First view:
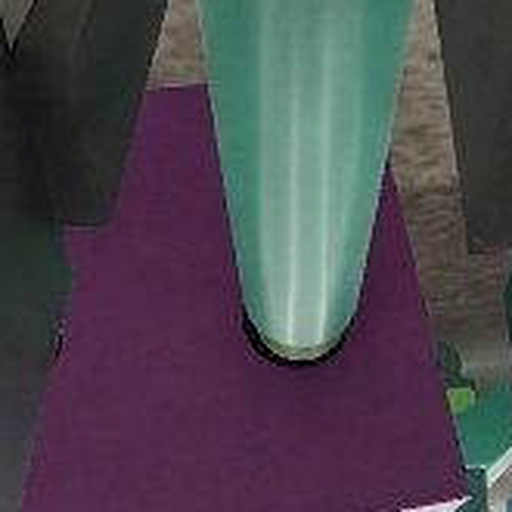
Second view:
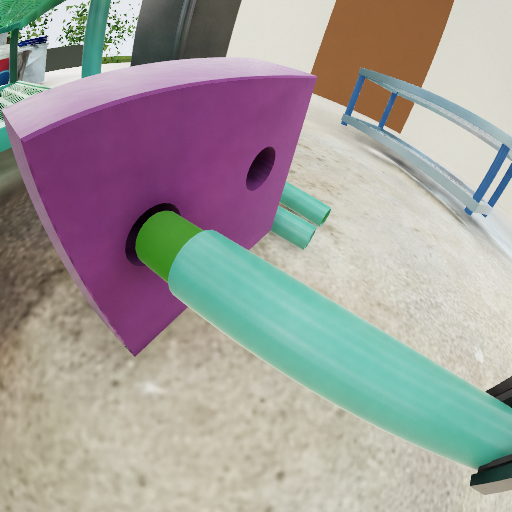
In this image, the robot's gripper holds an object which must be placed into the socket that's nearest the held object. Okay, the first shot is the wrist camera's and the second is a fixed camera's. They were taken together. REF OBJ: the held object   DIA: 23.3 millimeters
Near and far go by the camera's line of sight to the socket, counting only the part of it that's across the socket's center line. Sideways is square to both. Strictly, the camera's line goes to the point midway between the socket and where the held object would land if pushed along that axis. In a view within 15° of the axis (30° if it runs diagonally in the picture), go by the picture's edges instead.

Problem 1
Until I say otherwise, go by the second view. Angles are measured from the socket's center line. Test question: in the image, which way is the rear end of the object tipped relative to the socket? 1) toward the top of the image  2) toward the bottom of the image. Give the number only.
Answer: 1
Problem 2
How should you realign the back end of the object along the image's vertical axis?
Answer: Tilt it down
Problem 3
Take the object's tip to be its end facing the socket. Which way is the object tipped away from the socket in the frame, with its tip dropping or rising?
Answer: dropping
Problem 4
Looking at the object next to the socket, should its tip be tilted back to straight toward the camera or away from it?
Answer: Its tip should be tilted back toward the camera.
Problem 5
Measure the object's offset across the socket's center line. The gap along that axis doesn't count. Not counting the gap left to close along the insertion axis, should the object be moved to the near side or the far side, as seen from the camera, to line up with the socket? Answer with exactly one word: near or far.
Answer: far
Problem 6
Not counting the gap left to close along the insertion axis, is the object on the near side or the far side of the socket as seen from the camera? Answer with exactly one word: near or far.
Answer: near
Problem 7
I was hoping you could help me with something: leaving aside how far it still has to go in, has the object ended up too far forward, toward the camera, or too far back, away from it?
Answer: forward
